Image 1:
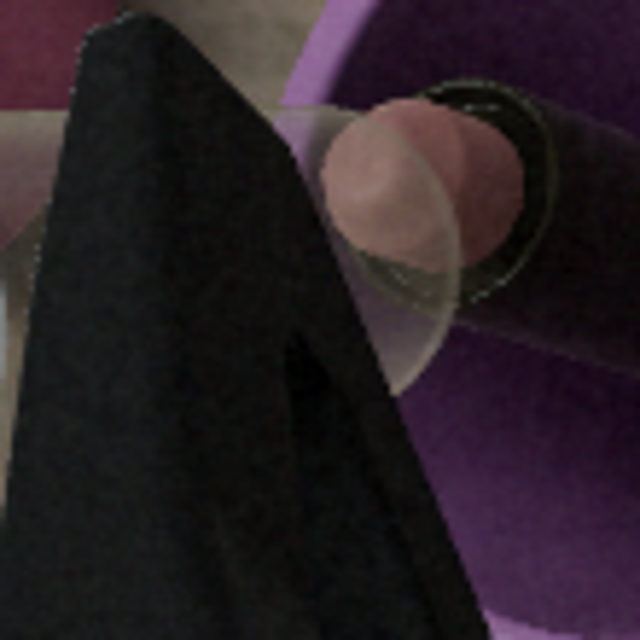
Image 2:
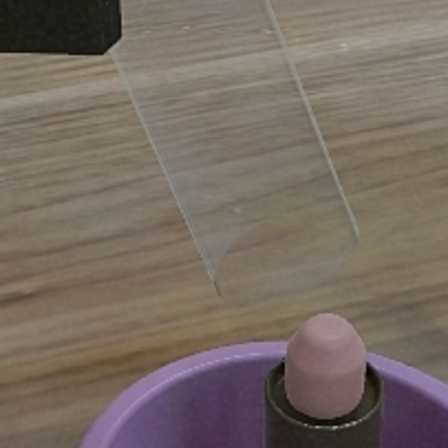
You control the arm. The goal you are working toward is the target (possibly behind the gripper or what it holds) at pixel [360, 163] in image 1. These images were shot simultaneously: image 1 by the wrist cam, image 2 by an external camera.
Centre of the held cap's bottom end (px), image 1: [298, 268]
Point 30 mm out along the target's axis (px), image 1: [49, 49]
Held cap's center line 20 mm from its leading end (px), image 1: [171, 284]
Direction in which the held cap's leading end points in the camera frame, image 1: [0.37, -0.01, 0.93]
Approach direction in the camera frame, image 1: [0.60, 0.21, 0.77]
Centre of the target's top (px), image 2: [327, 326]
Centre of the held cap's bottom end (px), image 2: [285, 255]
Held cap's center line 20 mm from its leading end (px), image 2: [230, 127]
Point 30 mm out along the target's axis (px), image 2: [337, 119]
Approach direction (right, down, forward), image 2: [0.07, 0.86, 0.51]
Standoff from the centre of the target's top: 7 mm
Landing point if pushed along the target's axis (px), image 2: [284, 296]
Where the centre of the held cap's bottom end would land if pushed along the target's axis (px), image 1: [360, 287]
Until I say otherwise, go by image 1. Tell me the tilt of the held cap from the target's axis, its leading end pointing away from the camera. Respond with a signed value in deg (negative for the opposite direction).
19
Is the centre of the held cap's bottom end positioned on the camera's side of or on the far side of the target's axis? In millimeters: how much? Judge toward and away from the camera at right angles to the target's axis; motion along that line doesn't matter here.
3 mm to the camera's side
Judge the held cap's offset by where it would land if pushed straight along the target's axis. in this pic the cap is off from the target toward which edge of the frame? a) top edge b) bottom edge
b
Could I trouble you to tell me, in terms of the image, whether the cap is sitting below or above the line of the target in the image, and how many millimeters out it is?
Below, 7 mm
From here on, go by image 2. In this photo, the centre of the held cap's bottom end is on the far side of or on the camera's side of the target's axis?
Far side
